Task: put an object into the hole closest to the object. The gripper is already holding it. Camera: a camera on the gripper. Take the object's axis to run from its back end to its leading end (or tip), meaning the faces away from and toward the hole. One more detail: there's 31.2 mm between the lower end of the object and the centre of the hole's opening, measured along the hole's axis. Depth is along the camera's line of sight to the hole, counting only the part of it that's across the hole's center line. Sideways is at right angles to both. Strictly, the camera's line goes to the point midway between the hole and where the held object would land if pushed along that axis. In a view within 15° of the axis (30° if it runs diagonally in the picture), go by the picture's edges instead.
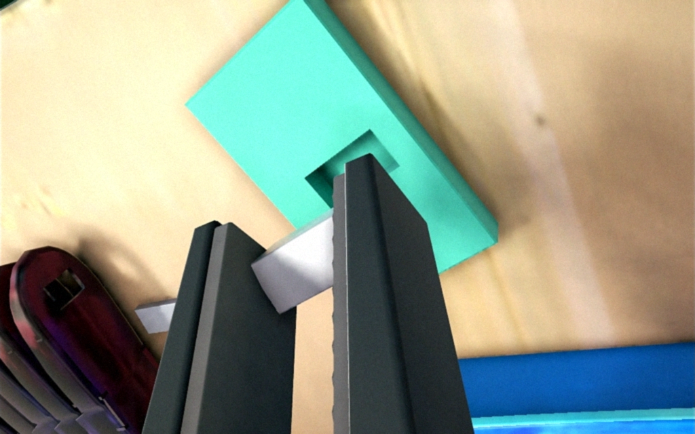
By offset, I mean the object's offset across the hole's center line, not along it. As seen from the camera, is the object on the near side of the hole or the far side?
near
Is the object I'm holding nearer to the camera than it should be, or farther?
It's nearer than it should be.
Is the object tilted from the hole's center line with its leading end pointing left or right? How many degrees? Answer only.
Right, 7 degrees
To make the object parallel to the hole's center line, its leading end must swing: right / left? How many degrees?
Left, 7 degrees
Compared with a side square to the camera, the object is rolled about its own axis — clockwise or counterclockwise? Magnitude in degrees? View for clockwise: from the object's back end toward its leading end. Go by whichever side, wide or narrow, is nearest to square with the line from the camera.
Clockwise, 15 degrees
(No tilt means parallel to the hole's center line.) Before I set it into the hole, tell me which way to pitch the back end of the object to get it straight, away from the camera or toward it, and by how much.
Away from the camera by 8°
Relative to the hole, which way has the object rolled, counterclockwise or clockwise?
Clockwise
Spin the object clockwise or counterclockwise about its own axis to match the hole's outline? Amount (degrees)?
Counterclockwise, 4 degrees
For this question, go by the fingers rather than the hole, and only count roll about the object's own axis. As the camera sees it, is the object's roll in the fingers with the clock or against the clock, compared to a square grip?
against the clock
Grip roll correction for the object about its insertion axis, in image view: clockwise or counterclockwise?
clockwise
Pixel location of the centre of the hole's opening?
[350, 172]
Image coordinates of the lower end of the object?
[331, 240]
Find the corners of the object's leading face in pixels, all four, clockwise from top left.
[275, 242], [360, 191], [391, 239], [304, 286]
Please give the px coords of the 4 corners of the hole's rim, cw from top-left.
[304, 178], [369, 128], [400, 166], [333, 211]
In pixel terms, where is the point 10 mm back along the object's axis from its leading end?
[311, 261]
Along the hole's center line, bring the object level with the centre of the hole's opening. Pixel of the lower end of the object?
[367, 172]
